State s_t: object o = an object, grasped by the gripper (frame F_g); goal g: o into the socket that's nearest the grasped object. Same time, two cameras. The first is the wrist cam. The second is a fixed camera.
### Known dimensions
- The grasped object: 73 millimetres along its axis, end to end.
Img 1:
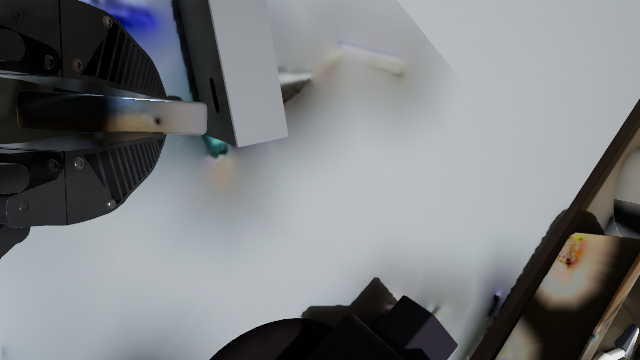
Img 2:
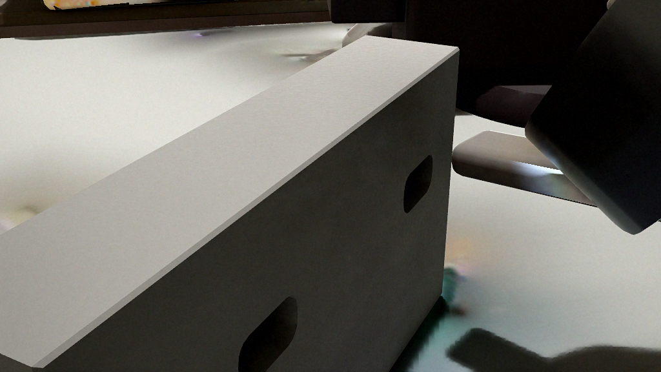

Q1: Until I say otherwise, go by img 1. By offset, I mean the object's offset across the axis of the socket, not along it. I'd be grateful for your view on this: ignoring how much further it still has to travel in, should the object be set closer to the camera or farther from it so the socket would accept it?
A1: farther

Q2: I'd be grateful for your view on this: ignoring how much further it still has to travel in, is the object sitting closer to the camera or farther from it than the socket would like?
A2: closer

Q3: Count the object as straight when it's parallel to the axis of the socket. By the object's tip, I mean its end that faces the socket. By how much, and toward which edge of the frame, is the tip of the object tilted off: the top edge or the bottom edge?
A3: 13° toward the bottom edge

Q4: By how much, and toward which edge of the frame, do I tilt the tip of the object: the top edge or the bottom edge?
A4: 13° toward the top edge

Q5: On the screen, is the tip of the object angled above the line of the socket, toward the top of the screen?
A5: No

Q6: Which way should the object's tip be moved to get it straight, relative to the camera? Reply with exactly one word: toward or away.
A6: toward

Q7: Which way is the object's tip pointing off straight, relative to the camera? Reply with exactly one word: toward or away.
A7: away

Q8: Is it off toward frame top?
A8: No
